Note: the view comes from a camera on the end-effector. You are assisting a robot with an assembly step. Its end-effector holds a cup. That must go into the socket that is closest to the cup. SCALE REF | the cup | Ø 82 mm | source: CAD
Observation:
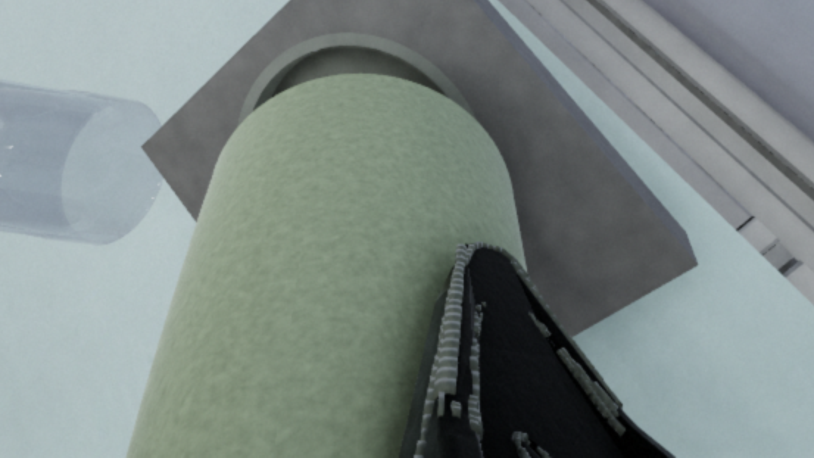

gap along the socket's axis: 34 mm
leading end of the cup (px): (361, 215)
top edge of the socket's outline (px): (352, 45)
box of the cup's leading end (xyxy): [210, 72, 513, 338]
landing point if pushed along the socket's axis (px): (399, 172)
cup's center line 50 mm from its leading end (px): (350, 368)
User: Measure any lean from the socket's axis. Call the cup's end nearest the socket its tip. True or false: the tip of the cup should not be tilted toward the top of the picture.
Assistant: True
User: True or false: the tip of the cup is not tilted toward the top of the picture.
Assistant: False
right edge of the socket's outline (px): (477, 183)
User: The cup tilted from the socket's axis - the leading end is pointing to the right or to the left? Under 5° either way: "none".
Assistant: left
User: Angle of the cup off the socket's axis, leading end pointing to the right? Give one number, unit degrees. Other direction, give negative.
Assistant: -18
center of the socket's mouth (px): (353, 168)
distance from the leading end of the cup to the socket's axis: 16 mm
